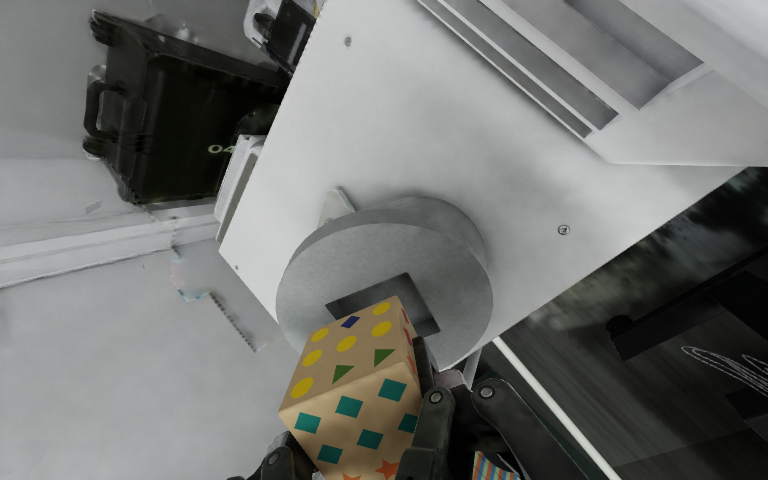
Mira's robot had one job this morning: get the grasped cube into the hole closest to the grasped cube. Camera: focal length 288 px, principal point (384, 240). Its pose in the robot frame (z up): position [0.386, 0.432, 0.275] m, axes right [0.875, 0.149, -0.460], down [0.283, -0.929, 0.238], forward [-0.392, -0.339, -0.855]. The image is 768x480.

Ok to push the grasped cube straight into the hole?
Not yet. Swing the grasped cube's tail end 15 degrees to the far side, pivoting on its leading end. Shift the grasped cube 7.7 mm right. Then push it straight in.

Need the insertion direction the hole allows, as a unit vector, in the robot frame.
[-0.50, 0.18, -0.85]

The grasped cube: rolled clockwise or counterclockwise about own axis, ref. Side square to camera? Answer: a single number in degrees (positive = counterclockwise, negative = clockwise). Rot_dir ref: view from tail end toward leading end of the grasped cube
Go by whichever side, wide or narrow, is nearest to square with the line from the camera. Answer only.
28

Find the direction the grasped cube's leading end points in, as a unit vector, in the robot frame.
[-0.46, -0.06, -0.88]
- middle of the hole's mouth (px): (385, 318)
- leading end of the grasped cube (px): (373, 350)
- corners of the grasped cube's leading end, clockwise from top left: (309, 331), (396, 293), (434, 368), (353, 400)
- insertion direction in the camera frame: [-0.02, -0.51, 0.86]
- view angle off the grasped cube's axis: 37 degrees
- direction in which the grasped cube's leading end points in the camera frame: [-0.01, -0.28, 0.96]
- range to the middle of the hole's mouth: 20.6 cm
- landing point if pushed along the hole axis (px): (373, 318)
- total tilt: 15 degrees
